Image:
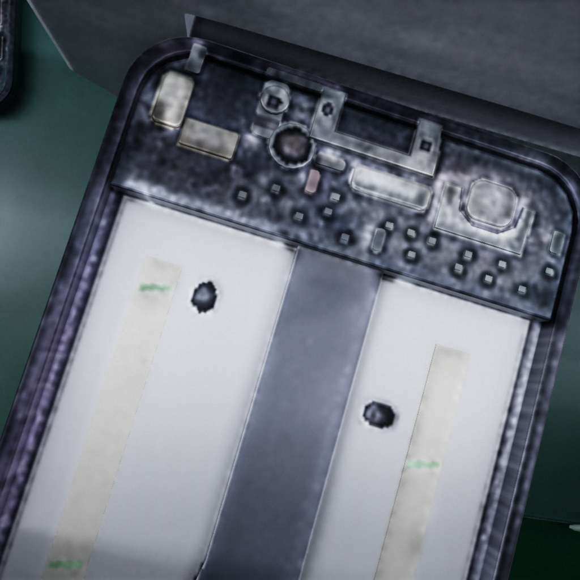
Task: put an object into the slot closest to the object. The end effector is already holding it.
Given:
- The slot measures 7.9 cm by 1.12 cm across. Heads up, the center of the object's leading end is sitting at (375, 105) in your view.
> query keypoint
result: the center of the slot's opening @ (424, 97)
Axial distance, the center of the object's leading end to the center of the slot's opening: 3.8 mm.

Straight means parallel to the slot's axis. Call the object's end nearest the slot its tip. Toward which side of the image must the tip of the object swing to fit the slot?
Left
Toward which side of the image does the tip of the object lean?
Right
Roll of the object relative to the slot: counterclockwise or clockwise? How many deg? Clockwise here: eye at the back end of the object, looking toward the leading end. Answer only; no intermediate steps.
0°
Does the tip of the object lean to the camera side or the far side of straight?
It leans to the far side, by 4°.
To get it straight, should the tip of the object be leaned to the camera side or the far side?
Lean it 4° to the camera side.
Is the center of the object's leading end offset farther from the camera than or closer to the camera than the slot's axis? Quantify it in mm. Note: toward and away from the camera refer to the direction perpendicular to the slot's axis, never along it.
2.2 mm closer
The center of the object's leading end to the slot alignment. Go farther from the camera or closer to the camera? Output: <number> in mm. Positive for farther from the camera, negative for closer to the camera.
2.2
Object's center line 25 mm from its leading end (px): (333, 253)
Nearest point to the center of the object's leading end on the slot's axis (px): (419, 119)
